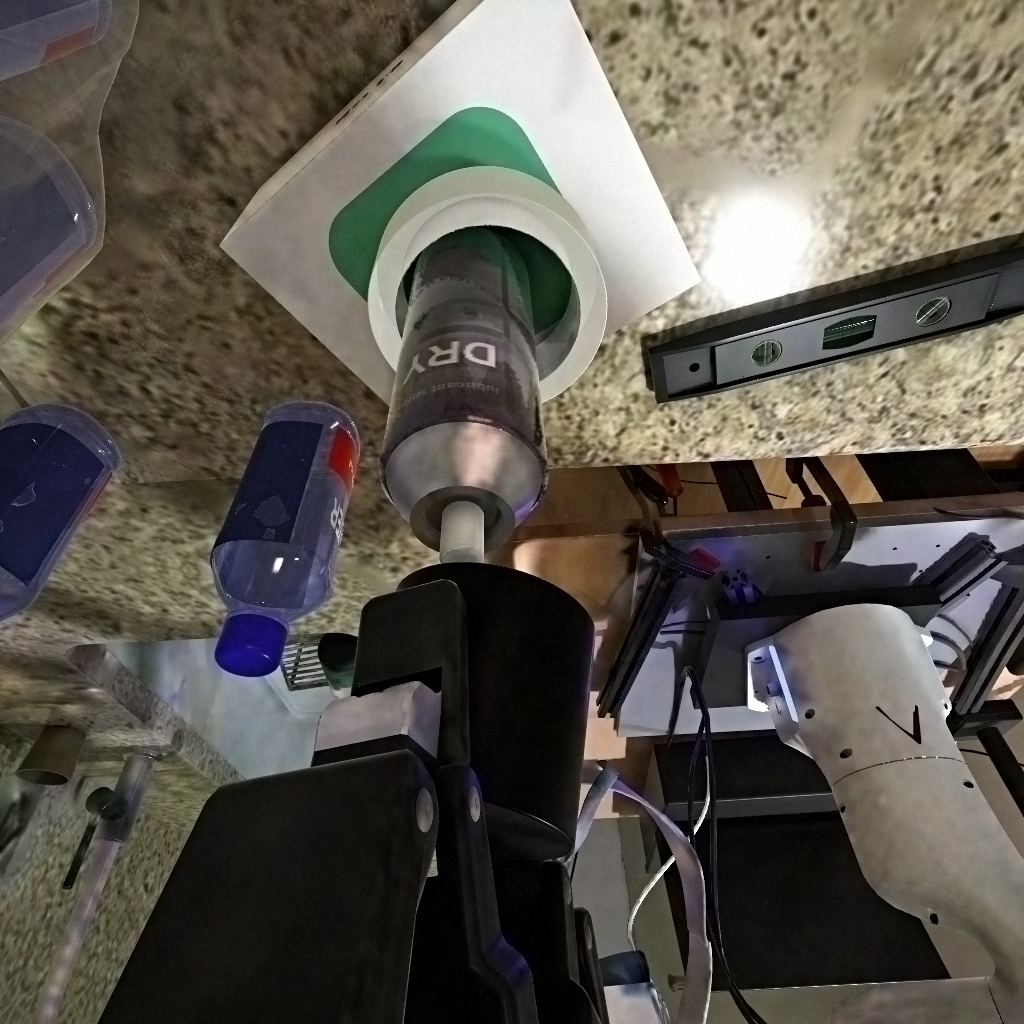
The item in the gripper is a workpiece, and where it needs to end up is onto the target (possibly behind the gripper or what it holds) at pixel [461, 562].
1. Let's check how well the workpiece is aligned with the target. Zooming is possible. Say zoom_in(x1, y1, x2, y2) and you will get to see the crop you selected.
zoom_in(300, 470, 620, 790)
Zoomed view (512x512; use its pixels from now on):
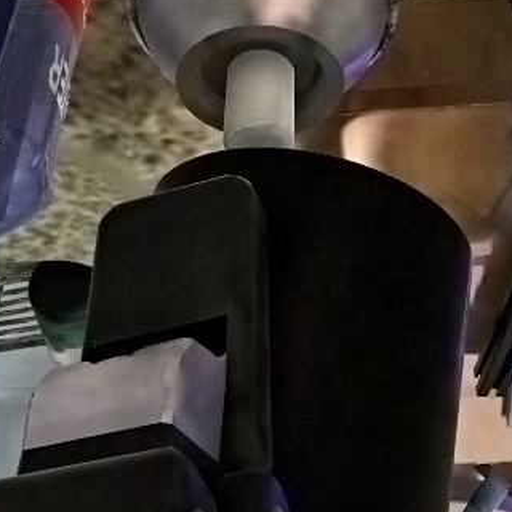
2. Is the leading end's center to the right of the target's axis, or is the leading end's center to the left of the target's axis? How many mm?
right, 8.4 mm
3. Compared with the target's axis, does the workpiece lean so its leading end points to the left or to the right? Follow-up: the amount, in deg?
right, 12°
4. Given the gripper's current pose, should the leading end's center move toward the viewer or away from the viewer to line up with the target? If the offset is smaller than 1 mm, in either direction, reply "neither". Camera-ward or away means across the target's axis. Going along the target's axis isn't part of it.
toward
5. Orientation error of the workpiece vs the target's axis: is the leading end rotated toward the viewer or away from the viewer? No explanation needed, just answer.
toward
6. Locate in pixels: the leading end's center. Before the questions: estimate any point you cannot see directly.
[309, 243]
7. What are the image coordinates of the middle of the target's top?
[258, 147]
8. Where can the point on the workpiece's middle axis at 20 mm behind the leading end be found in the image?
[281, 364]
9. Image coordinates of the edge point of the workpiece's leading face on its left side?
[150, 214]
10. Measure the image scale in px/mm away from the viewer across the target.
3.7
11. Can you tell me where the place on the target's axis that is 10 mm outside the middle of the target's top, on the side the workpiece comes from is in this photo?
[256, 197]
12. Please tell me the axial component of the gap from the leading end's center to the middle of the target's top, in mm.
17.5 mm
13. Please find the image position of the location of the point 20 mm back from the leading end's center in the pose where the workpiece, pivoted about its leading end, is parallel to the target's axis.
[310, 364]
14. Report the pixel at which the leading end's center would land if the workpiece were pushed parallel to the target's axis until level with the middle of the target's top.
[308, 155]
